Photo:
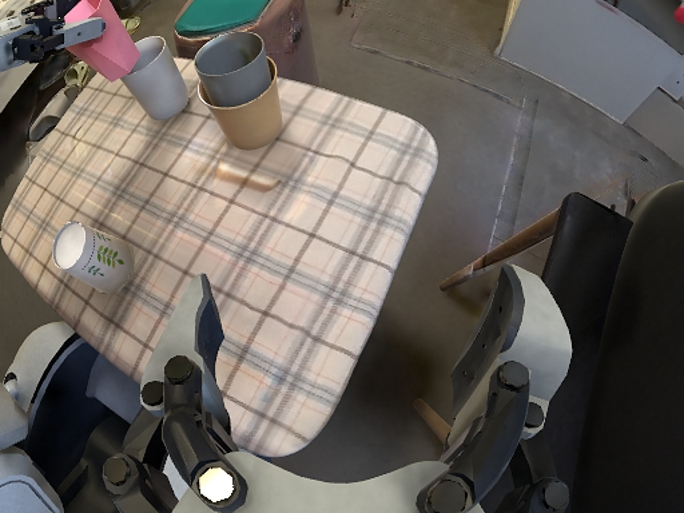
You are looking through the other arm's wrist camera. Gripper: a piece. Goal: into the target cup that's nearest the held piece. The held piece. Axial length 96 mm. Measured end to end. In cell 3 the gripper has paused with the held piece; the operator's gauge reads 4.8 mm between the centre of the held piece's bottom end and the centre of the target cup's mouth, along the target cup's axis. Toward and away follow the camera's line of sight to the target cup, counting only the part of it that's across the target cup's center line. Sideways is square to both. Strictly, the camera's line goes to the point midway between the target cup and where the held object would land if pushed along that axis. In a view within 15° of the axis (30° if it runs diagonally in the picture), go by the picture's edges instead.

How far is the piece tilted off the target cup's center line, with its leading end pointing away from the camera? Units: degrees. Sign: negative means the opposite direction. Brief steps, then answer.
If it were straight, the piece would be seen about 60° from end-on
It's seen about 59° from end-on
Its back end leans 60 - 59 = 1° nearer to the camera, so its leading end points further from the camera
Answer: 1
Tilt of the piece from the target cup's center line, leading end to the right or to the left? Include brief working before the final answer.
Leading end at (122, 64)
50 mm back along its center line: (100, 39)
If it were straight, that would be at (104, 36)
The difference has a component of 5.0 px to the left
At about 0.89 px/mm, that's 5.0 / 0.89 = 5.6 mm
Its back end leans asin(5.6 / 50) = 6° that way, so its leading end points to the right
Answer: right
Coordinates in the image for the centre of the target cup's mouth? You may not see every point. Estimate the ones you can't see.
(139, 55)
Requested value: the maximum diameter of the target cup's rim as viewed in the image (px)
57 px
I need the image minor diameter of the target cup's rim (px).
26 px
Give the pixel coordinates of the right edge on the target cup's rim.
(163, 39)
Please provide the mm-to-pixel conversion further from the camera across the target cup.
0.4
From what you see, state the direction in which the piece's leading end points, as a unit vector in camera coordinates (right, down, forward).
[0.08, 0.19, 0.98]
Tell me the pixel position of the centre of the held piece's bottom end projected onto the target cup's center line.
(137, 52)
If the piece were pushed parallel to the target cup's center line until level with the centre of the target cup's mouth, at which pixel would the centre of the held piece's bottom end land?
(124, 67)
